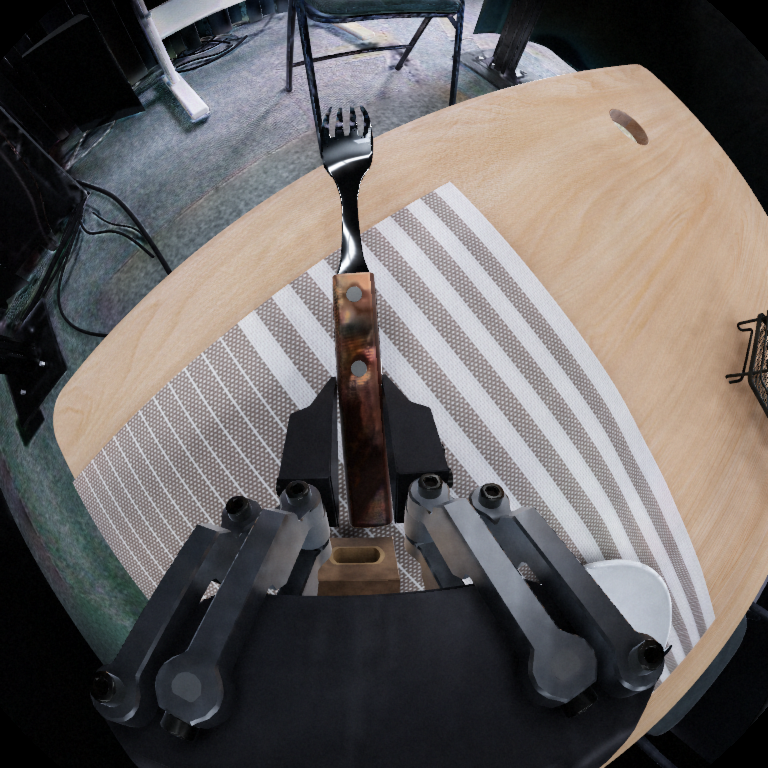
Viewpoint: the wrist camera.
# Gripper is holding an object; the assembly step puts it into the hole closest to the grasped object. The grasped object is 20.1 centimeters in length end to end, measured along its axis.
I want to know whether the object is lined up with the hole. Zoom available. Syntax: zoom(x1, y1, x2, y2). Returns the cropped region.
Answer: zoom(250, 380, 500, 630)
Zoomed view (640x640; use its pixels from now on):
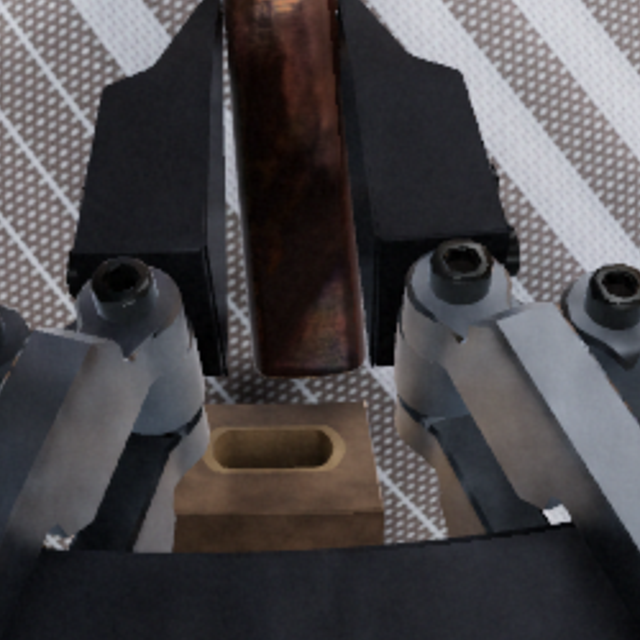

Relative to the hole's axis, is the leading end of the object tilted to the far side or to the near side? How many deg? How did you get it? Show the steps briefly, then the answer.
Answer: Leading end at (310, 371)
50 mm back along its center line: (286, 62)
If it were straight, that would be at (306, 66)
The difference has a component of 5.0 px to the far side
At about 1.38 px/mm, that's 5.0 / 1.38 = 3.6 mm
Its rear end leans asin(3.6 / 50) = 4° that way, so its leading end points to the near side
Final answer: Near side, 4°

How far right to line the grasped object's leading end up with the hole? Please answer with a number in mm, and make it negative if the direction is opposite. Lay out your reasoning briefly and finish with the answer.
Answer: Leading end at (310, 371), hole at (272, 448)
Gap along the axis ≈ 9.3 mm
Pushed straight in, it lands at (311, 418)
Its miss has a component of 39.9 px right
Scale that way ≈ 6.27 px/mm
Offset = 39.9 / 6.27 = 6.4 mm
Final answer: -6.4

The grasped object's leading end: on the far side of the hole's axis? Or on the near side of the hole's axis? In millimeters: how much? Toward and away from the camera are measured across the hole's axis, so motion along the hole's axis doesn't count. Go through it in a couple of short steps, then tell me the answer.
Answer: Leading end at (310, 371), hole at (272, 448)
Gap along the axis ≈ 9.3 mm
Pushed straight in, it lands at (311, 418)
Its miss has a component of 29.5 px to the far side
Scale that way ≈ 3.49 px/mm
Offset = 29.5 / 3.49 = 8.5 mm
Final answer: Far side, 8.5 mm

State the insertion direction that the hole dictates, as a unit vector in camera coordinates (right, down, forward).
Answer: [0.00, 0.99, 0.14]

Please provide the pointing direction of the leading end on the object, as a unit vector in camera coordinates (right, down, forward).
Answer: [0.06, 1.00, 0.07]
